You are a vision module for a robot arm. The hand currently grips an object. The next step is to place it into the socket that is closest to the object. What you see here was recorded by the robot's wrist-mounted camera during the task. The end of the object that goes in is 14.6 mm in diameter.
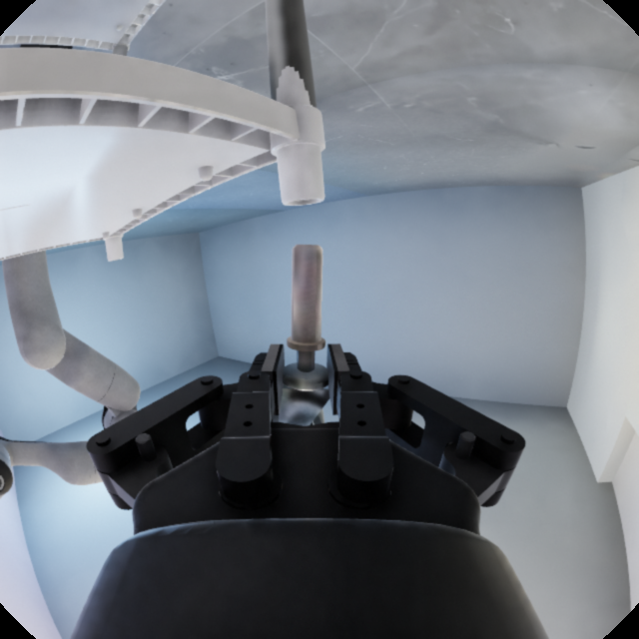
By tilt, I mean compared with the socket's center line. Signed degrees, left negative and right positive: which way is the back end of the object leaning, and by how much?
-8°
